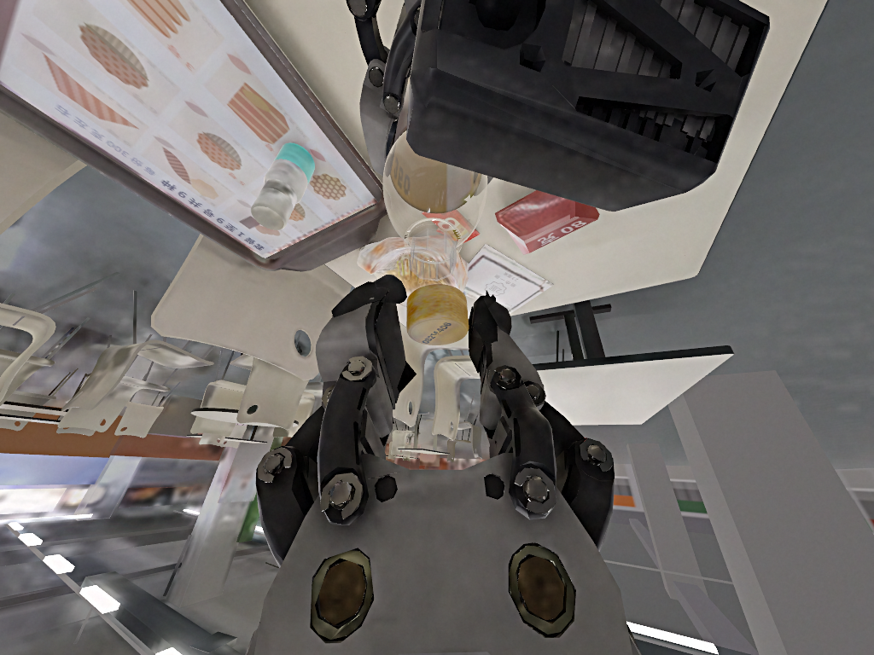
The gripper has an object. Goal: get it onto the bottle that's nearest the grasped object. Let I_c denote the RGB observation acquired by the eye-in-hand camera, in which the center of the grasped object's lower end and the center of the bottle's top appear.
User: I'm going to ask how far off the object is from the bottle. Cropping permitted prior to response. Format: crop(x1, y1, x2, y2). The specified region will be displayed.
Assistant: crop(390, 230, 510, 350)
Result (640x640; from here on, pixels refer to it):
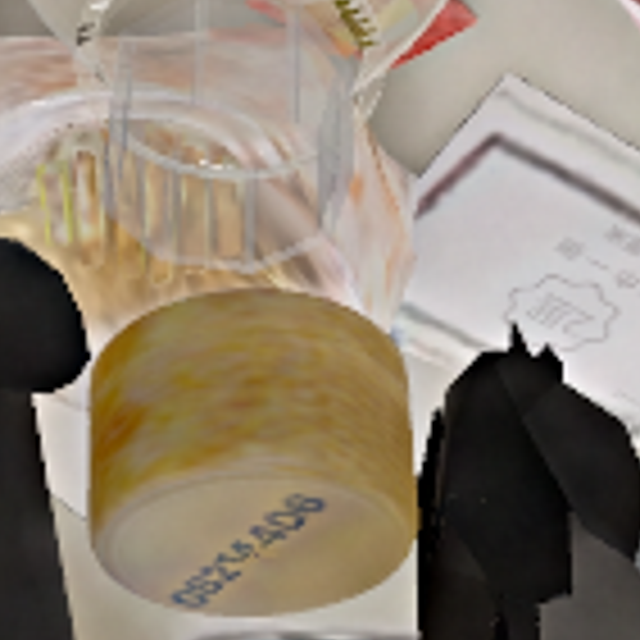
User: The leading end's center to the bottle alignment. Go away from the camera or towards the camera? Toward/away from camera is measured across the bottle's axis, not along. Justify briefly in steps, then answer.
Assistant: Leading end at (248, 386), bottle at (225, 192)
Gap along the axis ≈ 16.0 mm
Pushed straight on, it lands at (253, 249)
Its miss has a component of 56.1 px away from the camera
Scale that way ≈ 7.11 px/mm
Offset = 56.1 / 7.11 = 7.9 mm
=> towards
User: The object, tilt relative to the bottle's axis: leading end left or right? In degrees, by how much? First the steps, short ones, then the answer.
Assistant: Leading end at (248, 386)
10 mm back along its center line: (251, 480)
If it were straight, that would be at (245, 481)
The difference has a component of 6.8 px right
At about 11.32 px/mm, that's 6.8 / 11.32 = 0.6 mm
Its tail end leans asin(0.6 / 10) = 3° that way, so its leading end points left
=> 3° left
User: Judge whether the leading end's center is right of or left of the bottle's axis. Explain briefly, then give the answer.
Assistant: Leading end at (248, 386), bottle at (225, 192)
Gap along the axis ≈ 16.0 mm
Pushed straight on, it lands at (253, 249)
Its miss has a component of 30.4 px right
Scale that way ≈ 10.54 px/mm
Offset = 30.4 / 10.54 = 2.9 mm
=> right
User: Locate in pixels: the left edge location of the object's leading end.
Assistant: (89, 387)
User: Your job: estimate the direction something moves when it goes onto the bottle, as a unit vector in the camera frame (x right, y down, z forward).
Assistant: [0.03, -0.87, 0.48]
